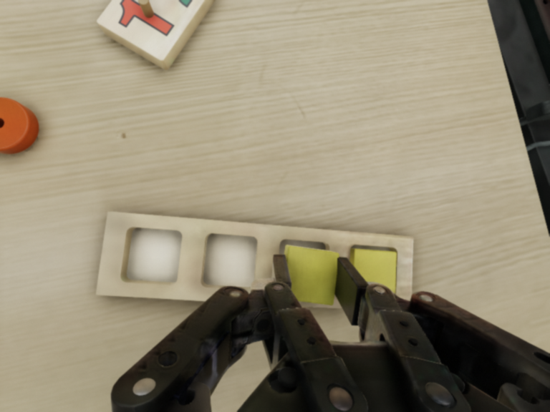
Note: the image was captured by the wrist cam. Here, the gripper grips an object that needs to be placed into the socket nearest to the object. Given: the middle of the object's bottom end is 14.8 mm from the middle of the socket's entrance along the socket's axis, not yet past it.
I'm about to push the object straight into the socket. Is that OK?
Not yet. Roll the object 3° anticlockwise, as seen from its back end. Then guide it straight in.

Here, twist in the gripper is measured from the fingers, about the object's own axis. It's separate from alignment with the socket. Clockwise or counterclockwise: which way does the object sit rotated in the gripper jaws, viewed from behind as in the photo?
Clockwise

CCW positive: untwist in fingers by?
+6°

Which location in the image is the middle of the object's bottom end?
[305, 271]

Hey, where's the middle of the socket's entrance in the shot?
[303, 266]

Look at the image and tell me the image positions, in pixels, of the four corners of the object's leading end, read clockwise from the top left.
[285, 244], [331, 251], [325, 298], [278, 292]

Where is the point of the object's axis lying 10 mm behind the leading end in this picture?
[308, 274]

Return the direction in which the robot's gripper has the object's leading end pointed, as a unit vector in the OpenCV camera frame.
[-0.09, 0.09, 0.99]

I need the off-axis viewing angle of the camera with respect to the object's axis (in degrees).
14

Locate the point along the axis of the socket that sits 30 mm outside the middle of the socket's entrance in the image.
[314, 273]

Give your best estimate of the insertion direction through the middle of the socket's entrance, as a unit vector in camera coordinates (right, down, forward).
[-0.11, 0.09, 0.99]

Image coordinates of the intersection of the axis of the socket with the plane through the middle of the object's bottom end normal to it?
[308, 269]

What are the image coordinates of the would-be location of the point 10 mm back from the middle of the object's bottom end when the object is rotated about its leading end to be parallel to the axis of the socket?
[309, 274]

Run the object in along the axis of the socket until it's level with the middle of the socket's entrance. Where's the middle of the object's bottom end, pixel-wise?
[300, 268]

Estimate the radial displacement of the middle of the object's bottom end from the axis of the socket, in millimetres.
2.1
